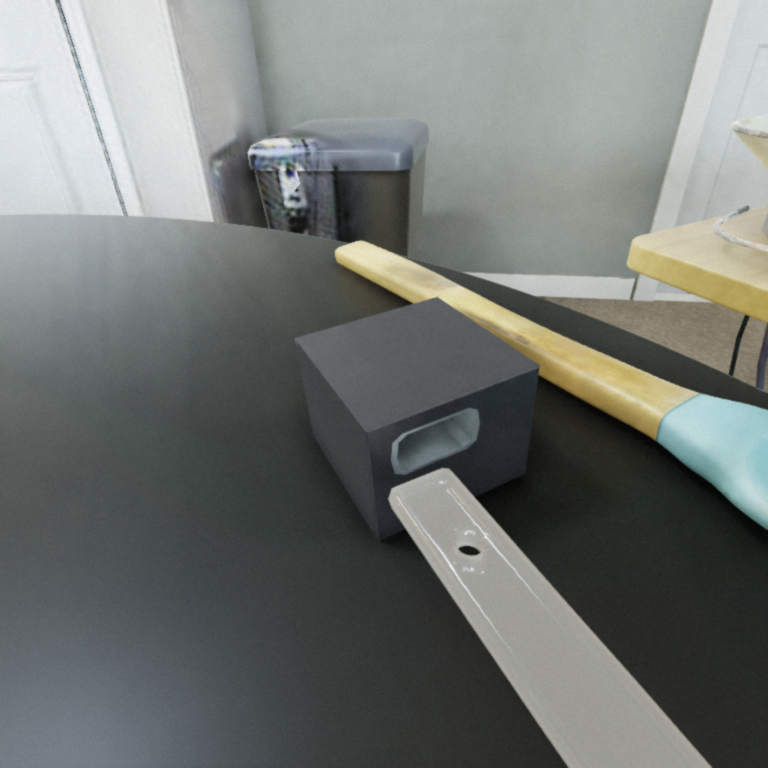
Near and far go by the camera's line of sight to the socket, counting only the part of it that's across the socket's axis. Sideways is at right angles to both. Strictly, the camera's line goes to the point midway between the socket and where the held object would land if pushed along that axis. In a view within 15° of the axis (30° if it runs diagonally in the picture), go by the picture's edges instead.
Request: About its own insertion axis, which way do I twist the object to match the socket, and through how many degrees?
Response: Counterclockwise, through 3 degrees.
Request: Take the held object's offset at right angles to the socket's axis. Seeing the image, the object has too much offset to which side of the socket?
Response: The left
